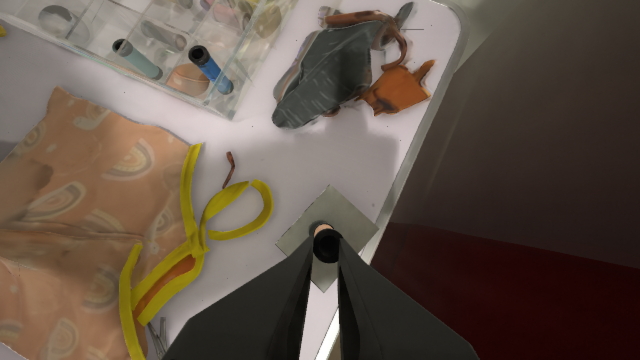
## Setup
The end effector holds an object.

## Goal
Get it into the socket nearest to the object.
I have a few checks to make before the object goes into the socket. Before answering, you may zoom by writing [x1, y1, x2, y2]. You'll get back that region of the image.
[290, 190, 390, 290]
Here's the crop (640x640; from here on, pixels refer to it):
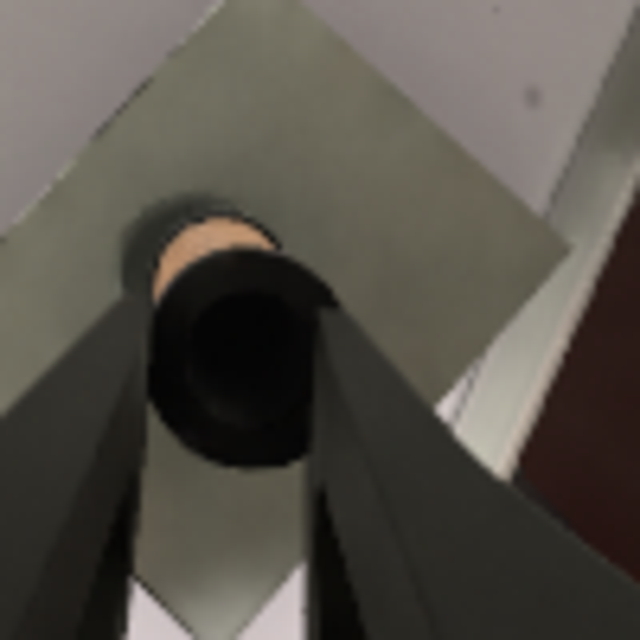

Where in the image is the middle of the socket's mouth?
(193, 281)

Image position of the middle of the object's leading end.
(219, 282)

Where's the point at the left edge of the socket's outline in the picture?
(106, 281)

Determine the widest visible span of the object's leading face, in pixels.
148

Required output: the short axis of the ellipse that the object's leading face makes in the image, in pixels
141

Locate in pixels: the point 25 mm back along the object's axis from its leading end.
(223, 303)

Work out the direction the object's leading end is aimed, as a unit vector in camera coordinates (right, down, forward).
[0.00, 0.18, 0.98]

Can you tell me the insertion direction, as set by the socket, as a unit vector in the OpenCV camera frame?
[0.03, 0.16, 0.99]

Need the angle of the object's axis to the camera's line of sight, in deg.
5

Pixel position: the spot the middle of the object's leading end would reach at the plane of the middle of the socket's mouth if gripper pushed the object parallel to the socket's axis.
(219, 278)

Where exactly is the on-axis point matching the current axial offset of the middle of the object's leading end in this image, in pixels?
(191, 285)

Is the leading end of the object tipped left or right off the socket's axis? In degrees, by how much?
2 deg left

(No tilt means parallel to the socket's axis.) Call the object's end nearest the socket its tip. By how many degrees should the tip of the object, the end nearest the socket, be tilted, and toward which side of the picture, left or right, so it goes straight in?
2° to the right
